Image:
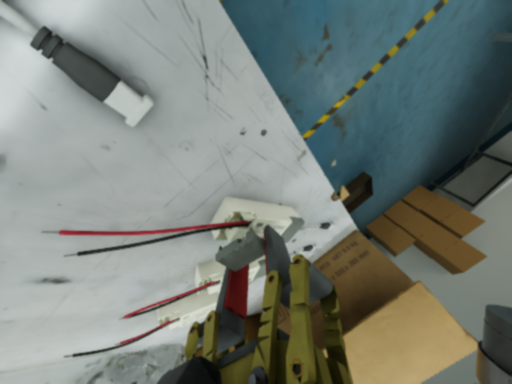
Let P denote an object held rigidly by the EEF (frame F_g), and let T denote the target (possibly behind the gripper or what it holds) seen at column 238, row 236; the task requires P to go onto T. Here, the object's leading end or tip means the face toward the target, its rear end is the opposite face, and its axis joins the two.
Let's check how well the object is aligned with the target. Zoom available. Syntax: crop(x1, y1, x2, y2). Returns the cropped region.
crop(190, 180, 290, 280)
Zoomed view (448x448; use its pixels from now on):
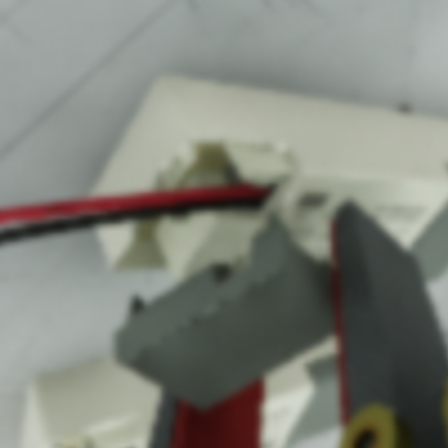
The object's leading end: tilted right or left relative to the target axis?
right
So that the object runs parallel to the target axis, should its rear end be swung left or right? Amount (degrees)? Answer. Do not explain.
13 degrees right
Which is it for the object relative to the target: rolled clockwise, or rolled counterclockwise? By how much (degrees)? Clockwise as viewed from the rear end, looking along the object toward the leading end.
25 degrees clockwise
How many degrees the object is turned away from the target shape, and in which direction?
25° clockwise
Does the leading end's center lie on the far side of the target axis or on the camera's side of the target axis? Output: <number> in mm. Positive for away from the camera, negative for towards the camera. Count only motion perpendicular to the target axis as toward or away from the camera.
-3
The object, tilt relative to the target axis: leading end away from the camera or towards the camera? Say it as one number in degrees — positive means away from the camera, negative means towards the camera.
11
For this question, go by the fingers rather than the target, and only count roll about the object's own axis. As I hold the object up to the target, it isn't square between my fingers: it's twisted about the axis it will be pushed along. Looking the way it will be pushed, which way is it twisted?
Clockwise
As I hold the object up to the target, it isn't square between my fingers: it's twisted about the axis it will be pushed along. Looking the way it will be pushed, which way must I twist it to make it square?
Counterclockwise
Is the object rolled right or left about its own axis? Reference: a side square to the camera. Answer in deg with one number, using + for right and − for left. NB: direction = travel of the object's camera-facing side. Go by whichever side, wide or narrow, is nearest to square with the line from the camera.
-31
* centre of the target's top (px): (218, 252)
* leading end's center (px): (231, 276)
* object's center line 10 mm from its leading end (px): (237, 316)
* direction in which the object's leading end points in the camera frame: [-0.18, -0.57, 0.80]
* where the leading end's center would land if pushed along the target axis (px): (217, 245)
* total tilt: 17 degrees
